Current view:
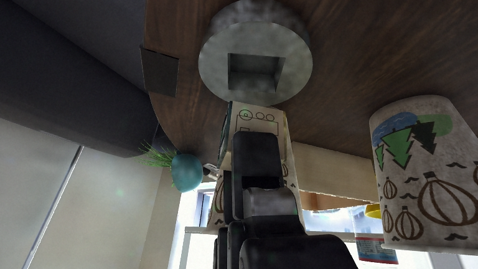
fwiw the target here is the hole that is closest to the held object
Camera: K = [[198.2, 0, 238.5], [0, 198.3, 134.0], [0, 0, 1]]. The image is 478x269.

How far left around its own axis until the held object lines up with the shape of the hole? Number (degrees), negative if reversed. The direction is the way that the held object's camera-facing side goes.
10
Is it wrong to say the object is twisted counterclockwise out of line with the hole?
Yes
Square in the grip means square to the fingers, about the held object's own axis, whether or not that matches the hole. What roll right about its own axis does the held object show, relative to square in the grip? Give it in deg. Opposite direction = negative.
0
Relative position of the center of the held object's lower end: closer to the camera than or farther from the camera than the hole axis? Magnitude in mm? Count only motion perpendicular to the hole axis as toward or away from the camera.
3.4 mm farther
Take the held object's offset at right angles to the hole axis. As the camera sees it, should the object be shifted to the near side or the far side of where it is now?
the near side
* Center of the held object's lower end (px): [251, 119]
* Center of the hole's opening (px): [253, 75]
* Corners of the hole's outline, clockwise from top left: [227, 52], [286, 57], [275, 93], [228, 89]
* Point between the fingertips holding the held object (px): [246, 147]
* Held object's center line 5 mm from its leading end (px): [250, 126]
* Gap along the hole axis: 31.8 mm
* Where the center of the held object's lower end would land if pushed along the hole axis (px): [253, 78]
